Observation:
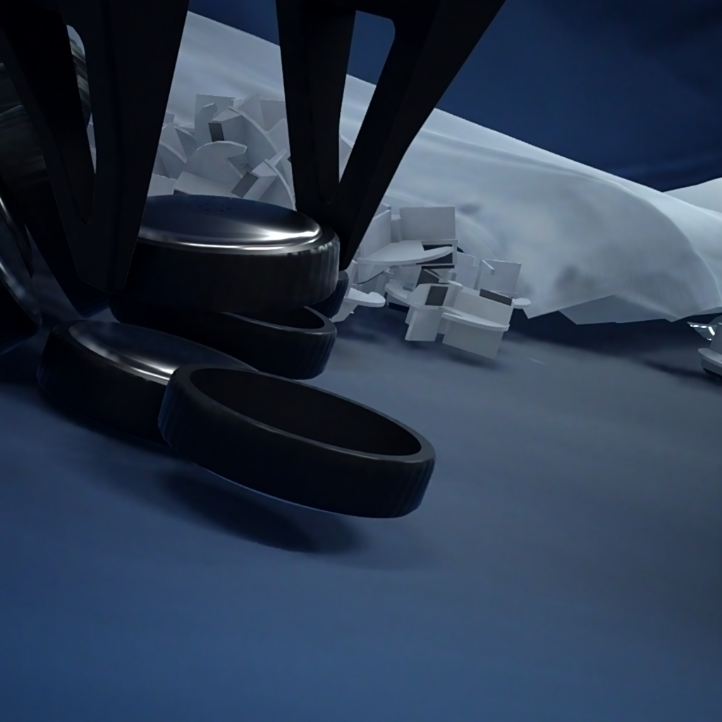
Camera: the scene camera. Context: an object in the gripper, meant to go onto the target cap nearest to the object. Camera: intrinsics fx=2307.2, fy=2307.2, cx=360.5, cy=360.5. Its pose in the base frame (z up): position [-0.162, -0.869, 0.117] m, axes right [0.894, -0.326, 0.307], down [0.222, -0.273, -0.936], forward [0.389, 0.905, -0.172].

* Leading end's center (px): (209, 278)
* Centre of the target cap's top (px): (177, 345)
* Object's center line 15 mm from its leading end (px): (214, 213)
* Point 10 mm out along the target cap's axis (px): (190, 303)
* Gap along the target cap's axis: 17 mm
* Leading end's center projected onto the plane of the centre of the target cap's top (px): (186, 350)
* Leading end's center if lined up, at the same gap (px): (200, 274)
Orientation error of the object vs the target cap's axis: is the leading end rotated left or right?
Right
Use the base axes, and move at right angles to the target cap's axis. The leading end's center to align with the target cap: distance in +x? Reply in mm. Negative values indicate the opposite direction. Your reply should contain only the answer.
-1
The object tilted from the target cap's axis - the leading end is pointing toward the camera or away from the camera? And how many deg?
Away, 6°
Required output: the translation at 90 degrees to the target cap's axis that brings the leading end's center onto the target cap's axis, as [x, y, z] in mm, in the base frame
[-1.5, 2.8, 0.0]
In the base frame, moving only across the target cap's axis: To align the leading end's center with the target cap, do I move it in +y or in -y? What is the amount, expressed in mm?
+y, 3 mm
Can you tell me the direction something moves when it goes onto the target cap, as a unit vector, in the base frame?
[0.00, 0.00, -1.00]
